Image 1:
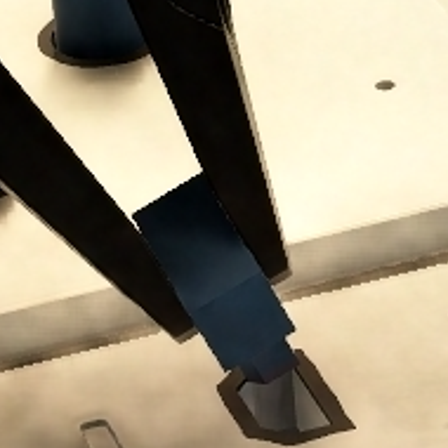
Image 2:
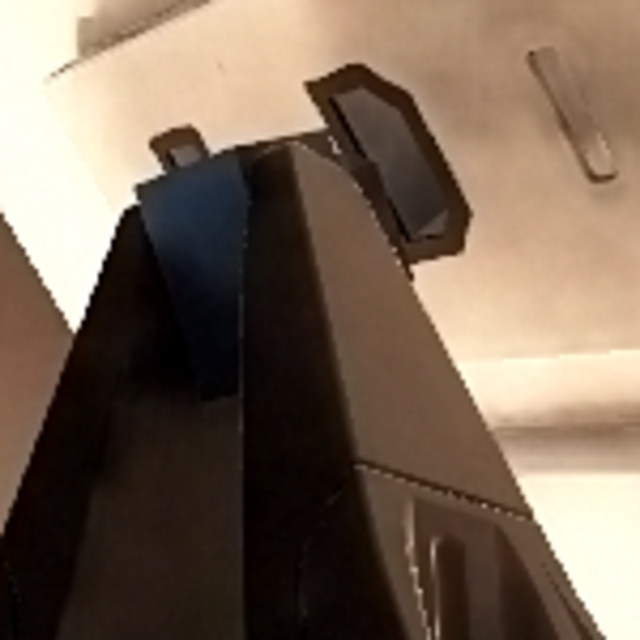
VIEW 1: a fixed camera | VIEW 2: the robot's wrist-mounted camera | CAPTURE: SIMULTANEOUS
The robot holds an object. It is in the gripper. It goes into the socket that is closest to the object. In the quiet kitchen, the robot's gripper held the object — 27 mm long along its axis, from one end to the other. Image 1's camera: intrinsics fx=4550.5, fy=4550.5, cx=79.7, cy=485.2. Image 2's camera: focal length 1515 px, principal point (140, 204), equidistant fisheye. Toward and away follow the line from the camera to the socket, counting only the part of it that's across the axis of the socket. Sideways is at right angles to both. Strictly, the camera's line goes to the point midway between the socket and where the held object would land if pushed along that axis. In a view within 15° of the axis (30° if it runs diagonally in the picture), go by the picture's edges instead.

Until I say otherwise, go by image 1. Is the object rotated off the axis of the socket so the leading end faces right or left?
right
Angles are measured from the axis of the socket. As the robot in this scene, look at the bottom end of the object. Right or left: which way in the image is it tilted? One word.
right
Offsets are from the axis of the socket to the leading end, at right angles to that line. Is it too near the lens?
No
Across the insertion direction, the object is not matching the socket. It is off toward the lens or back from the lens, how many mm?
Back from the lens, 2.2 mm.
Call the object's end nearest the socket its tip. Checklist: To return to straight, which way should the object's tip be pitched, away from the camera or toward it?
The tip should be pitched 24° toward the camera.
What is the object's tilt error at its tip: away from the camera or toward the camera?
The tip is off by 24° away from the camera.
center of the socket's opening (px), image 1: (280, 399)
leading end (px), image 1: (254, 338)
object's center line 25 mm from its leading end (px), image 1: (199, 249)
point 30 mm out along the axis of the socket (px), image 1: (266, 225)
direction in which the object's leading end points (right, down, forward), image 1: [0.34, 0.48, 0.81]
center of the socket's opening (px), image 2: (395, 164)
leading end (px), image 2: (364, 231)
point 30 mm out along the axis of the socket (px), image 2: (199, 315)
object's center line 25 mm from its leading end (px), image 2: (229, 274)
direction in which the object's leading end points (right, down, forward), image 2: [0.60, -0.14, 0.78]
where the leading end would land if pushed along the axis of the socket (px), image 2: (421, 185)
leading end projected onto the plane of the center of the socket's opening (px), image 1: (259, 393)
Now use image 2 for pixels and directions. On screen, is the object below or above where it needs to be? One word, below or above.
below
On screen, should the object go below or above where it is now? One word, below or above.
above
